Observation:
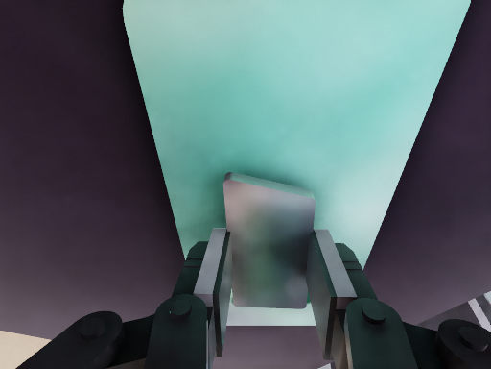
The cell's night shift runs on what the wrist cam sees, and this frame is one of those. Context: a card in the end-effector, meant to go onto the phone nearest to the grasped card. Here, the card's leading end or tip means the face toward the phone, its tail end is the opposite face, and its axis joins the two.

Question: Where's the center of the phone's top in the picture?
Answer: (278, 230)
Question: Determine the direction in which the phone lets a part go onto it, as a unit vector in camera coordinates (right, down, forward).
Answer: [-0.01, -0.67, 0.74]
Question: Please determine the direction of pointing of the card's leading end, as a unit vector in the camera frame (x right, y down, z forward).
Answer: [0.03, -0.47, 0.88]
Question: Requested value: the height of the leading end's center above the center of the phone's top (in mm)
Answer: 8.0 mm
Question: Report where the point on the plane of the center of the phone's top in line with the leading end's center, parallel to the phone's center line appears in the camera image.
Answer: (267, 226)
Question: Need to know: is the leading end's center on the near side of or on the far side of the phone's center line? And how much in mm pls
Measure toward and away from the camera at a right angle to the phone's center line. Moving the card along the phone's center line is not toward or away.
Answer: near side, 3.4 mm
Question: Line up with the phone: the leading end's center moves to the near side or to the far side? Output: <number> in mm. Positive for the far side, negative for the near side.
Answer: 3.4
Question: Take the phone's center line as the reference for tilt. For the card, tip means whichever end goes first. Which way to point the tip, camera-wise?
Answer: Toward the camera.
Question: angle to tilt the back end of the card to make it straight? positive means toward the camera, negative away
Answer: -14°
